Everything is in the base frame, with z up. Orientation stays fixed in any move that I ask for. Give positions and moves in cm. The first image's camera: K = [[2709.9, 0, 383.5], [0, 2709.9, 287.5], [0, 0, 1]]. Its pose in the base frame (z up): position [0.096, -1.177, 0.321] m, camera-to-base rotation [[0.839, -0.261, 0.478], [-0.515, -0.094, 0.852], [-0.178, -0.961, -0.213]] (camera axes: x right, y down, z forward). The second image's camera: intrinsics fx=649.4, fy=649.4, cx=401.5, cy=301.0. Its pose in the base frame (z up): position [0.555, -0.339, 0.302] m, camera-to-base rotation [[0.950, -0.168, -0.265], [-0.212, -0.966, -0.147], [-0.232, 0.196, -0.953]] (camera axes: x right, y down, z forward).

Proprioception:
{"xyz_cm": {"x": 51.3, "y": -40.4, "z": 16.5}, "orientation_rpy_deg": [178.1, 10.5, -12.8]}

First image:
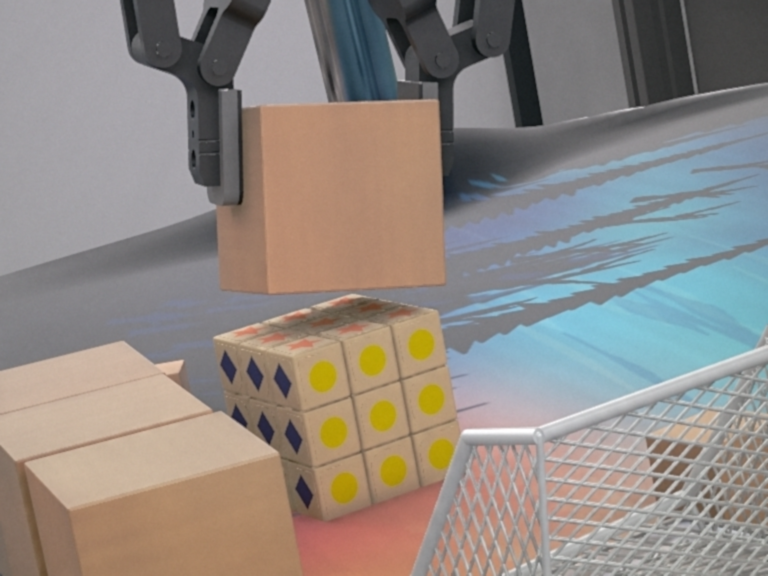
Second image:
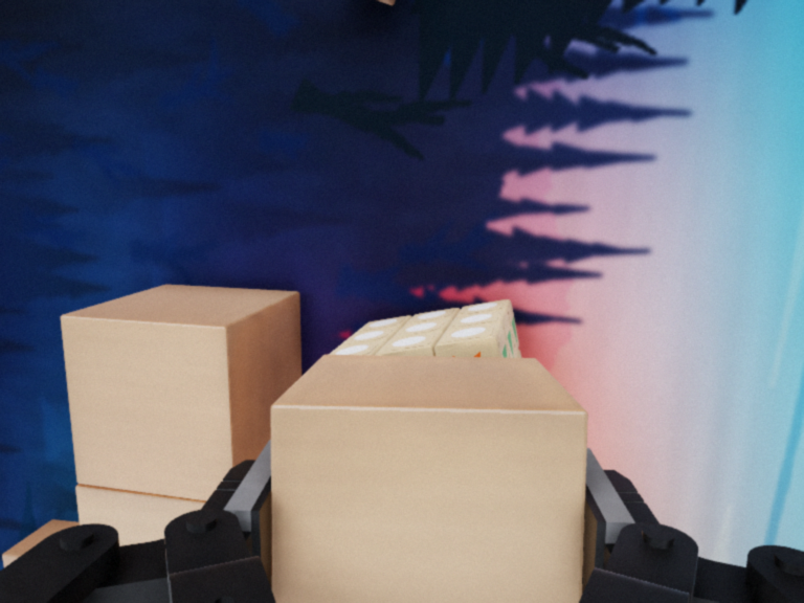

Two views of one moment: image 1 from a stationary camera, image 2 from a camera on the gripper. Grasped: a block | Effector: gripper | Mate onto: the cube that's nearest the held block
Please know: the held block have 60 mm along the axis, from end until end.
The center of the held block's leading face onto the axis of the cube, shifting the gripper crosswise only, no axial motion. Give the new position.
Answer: {"x": 50.9, "y": -40.2, "z": 16.5}
